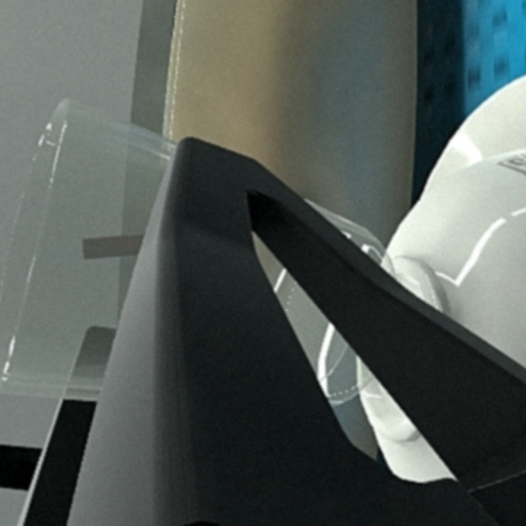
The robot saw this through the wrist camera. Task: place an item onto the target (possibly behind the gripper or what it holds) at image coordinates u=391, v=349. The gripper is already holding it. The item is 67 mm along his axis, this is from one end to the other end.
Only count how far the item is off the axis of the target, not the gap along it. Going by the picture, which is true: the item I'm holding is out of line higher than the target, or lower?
higher
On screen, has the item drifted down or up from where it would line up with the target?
Up
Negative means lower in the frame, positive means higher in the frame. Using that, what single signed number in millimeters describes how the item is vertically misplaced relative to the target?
+7 mm
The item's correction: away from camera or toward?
Away from the camera.
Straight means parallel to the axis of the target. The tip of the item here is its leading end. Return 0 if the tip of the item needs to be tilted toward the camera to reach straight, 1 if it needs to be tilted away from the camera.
0
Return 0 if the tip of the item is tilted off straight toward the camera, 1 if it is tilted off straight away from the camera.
1
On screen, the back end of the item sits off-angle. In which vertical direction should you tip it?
Down
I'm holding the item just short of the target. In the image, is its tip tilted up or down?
Down
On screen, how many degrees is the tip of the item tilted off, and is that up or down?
7°, down
